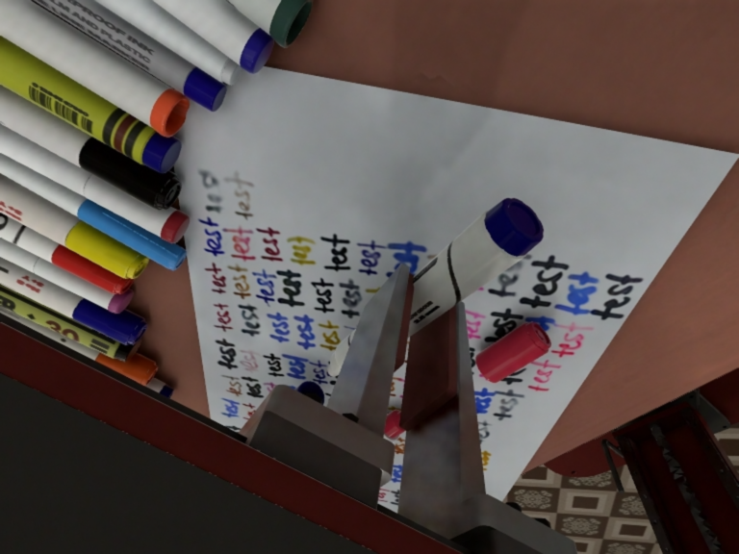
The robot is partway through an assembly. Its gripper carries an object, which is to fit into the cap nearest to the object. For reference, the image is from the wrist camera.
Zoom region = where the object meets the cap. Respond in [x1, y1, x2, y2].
[270, 330, 370, 430]
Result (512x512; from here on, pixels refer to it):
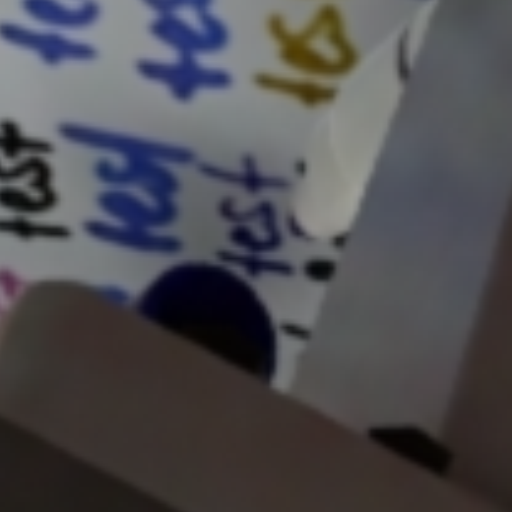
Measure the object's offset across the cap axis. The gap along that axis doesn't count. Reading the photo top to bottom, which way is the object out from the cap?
Toward the top
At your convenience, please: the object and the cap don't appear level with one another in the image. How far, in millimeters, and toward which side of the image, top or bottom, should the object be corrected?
Toward the bottom, 3 mm
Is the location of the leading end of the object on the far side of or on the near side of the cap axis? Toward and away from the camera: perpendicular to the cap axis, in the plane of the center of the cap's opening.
far side
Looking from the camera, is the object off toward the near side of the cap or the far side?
Far side
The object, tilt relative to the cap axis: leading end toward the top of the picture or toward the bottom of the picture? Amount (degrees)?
0°
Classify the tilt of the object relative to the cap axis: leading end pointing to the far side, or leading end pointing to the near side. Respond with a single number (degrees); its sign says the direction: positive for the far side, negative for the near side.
16
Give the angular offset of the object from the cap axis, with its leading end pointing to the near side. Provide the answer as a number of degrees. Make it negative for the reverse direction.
-16
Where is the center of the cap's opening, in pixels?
[213, 332]
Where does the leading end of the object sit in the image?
[294, 229]
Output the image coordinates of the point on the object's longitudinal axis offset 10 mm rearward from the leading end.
[334, 197]
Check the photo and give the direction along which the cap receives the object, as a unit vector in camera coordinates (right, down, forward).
[-0.61, 0.58, 0.54]
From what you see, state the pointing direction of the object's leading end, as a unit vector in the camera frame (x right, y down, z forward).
[-0.46, 0.48, 0.75]
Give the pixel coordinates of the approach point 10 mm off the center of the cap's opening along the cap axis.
[267, 290]
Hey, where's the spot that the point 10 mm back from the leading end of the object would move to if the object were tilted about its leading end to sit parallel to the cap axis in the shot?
[352, 182]
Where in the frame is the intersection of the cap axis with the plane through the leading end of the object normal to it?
[302, 262]
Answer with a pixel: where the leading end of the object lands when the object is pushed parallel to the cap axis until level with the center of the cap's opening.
[207, 300]
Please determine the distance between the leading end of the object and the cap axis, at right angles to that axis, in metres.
0.004
